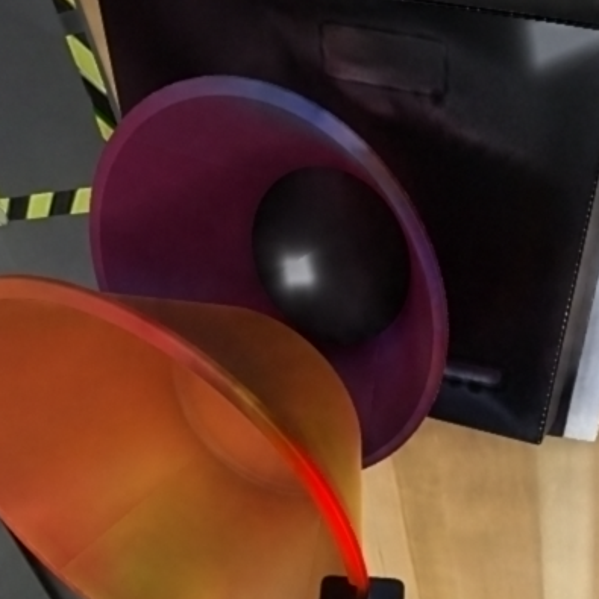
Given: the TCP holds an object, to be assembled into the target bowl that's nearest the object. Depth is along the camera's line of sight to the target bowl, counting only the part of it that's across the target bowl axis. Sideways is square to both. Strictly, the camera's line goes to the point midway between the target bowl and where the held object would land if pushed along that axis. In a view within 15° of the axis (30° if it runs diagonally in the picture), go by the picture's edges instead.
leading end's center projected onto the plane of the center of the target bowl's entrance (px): [300, 373]
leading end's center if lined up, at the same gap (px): [219, 344]
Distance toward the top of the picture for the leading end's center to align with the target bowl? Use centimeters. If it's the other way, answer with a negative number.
+2.17
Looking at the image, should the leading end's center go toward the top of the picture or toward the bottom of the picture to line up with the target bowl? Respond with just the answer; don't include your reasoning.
up
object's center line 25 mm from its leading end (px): [218, 456]
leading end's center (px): [266, 407]
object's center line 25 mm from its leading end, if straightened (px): [222, 452]
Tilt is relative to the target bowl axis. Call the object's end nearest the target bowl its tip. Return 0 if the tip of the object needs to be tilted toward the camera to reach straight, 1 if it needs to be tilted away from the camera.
1
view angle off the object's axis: 48.1 deg
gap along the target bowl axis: 2.27 cm
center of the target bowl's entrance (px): [258, 313]
